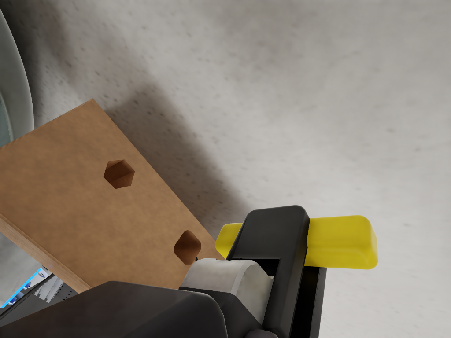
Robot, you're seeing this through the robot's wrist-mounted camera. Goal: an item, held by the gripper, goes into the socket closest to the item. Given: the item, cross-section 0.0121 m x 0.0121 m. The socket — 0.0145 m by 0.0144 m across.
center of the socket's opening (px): (188, 247)
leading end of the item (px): (224, 242)
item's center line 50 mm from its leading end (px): (363, 241)
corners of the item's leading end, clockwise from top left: (221, 222), (236, 239), (226, 263), (210, 246)
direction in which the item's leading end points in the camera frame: [-0.77, 0.19, 0.62]
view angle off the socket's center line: 37 degrees
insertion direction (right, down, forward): [-0.71, 0.21, 0.67]
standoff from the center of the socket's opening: 34.5 mm
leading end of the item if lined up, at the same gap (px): (238, 247)
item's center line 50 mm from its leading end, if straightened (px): (358, 240)
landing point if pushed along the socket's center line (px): (174, 243)
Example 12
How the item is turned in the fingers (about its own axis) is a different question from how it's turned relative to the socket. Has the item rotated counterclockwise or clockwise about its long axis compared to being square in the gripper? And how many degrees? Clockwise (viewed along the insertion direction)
counterclockwise, 5 degrees
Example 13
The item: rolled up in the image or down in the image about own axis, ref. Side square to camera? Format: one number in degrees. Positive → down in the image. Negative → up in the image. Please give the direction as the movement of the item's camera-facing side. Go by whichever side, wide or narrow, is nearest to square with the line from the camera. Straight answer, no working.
-35
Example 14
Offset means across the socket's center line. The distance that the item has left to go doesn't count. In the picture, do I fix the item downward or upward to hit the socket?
Fix it downward in the picture.
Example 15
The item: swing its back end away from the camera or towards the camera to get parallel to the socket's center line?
towards
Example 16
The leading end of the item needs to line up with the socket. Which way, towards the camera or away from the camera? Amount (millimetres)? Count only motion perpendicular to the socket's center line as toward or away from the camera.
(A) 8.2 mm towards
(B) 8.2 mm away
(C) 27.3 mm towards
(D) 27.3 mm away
B
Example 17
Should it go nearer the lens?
No
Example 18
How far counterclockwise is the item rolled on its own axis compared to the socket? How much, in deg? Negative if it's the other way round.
+5
